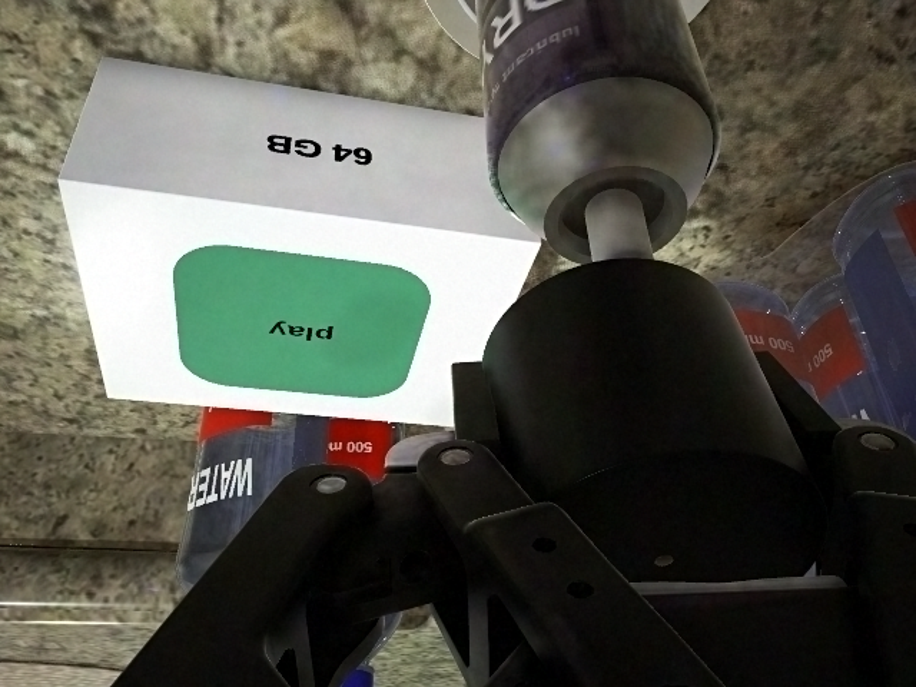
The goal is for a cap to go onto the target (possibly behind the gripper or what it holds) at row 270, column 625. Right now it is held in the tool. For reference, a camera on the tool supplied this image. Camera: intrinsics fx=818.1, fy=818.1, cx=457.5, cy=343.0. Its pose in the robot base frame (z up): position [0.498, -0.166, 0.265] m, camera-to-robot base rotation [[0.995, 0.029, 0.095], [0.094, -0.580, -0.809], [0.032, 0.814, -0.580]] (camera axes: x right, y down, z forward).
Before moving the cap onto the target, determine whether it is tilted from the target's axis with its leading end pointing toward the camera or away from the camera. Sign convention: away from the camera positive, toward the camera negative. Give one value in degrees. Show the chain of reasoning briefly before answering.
If it were straight, the cap would be seen about 57° from end-on
It's seen about 44° from end-on
Its back end leans 57 - 44 = 13° toward the camera, so its leading end points away from the camera
Answer: 13
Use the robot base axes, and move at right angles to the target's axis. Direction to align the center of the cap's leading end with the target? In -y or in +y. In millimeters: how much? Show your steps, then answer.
Move right ≈ 6.3 mm, along [0.94, 0.35, 0.00]
Move away from the camera ≈ -9.9 mm, along [0.35, -0.94, 0.00]
y: 6.3 × 0.35 + -9.9 × -0.94 = 11.5 mm
Answer: +y, 11.5 mm
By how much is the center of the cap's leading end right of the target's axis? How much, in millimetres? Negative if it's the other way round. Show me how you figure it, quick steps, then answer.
Leading end at [609, 362], target at [625, 270]
Gap along the axis ≈ 14.4 mm
Pushed straight on, it lands at [599, 305]
Its miss has a component of 31.4 px left
Scale that way ≈ 4.96 px/mm
Offset = 31.4 / 4.96 = 6.3 mm
Answer: -6.3
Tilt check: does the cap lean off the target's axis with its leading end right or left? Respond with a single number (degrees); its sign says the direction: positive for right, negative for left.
-4
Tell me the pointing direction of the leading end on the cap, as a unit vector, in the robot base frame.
[0.01, -0.23, -0.97]
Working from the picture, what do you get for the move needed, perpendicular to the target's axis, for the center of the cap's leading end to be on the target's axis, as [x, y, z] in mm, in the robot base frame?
[2.5, 11.5, 0.0]
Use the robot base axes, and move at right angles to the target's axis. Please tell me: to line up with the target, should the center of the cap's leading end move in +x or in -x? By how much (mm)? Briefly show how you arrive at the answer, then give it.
Move right ≈ 6.3 mm, along [0.94, 0.35, 0.00]
Move away from the camera ≈ -9.9 mm, along [0.35, -0.94, 0.00]
x: 6.3 × 0.94 + -9.9 × 0.35 = 2.5 mm
Answer: +x, 2.5 mm
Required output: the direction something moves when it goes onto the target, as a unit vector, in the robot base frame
[0.00, 0.00, -1.00]
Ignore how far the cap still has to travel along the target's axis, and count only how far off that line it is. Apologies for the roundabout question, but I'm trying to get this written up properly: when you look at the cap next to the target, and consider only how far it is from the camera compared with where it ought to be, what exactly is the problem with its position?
It's too far from the camera
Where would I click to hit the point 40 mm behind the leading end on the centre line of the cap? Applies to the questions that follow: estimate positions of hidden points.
[654, 527]
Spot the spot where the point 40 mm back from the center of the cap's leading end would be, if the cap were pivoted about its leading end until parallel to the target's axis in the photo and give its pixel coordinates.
[641, 554]
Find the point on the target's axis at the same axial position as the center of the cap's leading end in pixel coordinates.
[636, 328]
